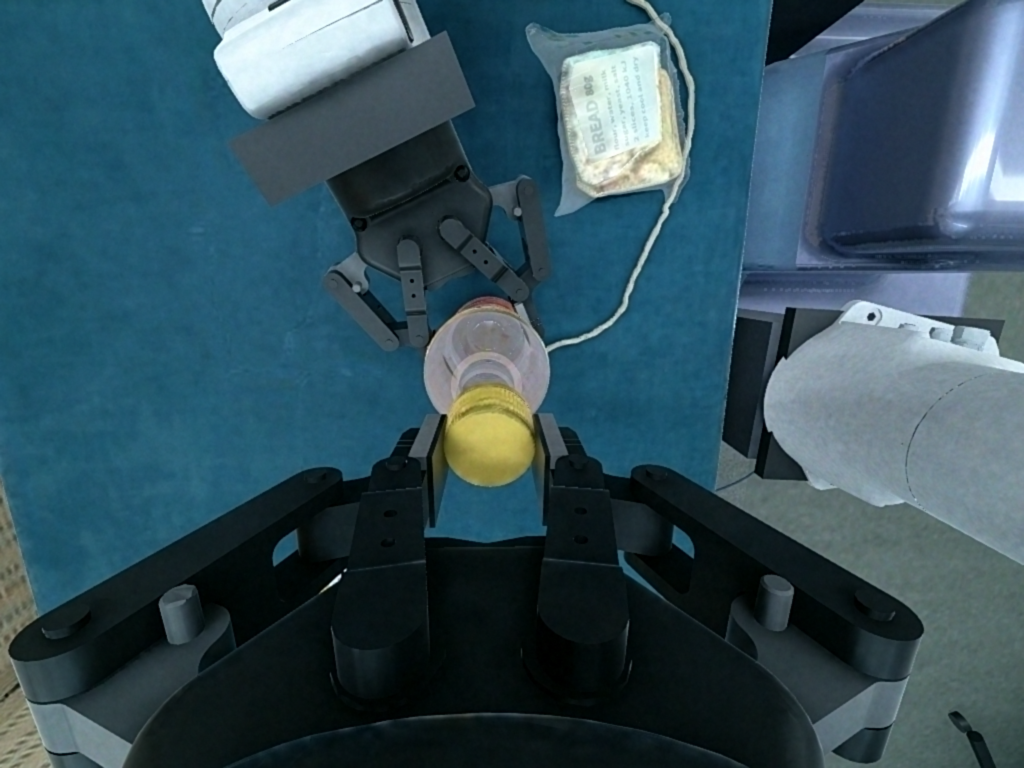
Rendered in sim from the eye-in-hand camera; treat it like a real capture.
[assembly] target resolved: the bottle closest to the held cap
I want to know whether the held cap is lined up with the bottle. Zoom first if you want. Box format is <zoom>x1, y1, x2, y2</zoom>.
<zoom>420, 330, 560, 470</zoom>
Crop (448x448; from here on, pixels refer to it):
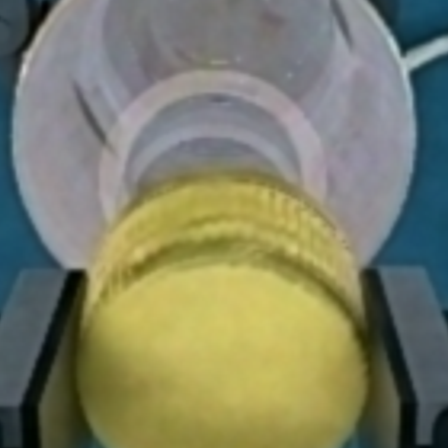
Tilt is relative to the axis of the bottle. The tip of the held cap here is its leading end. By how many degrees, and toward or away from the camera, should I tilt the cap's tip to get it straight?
8 degrees, away from the camera.
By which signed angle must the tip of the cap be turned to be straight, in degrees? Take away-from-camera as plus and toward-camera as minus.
+8°
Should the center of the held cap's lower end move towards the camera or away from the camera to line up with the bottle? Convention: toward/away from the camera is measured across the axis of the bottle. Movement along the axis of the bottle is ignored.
Towards
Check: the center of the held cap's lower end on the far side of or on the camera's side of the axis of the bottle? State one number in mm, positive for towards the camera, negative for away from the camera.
-2
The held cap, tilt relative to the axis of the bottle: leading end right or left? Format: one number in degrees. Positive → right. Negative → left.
-1
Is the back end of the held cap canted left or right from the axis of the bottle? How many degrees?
Right, 1°
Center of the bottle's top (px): [211, 218]
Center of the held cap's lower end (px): [224, 292]
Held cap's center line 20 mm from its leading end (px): [223, 381]
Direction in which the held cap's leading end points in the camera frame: [-0.04, -0.37, 0.93]
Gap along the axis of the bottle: 25 mm
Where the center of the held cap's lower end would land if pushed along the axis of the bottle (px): [226, 233]
